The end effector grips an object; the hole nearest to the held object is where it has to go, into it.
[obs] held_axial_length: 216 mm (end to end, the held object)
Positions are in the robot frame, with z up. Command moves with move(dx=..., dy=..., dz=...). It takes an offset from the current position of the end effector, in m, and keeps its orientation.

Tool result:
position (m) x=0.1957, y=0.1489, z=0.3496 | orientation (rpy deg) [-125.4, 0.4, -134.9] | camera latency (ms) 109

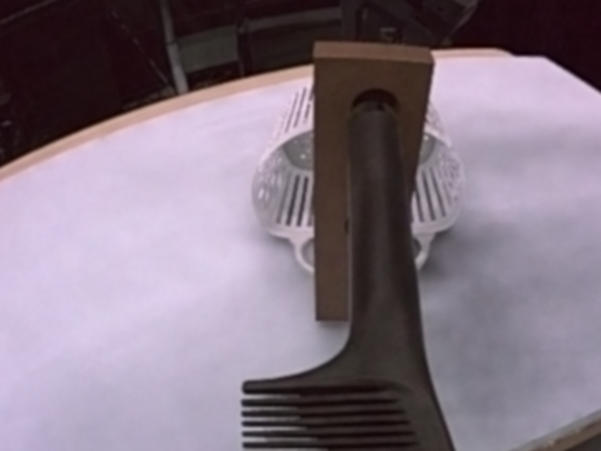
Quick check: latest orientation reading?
[-125.4, 0.4, -134.9]
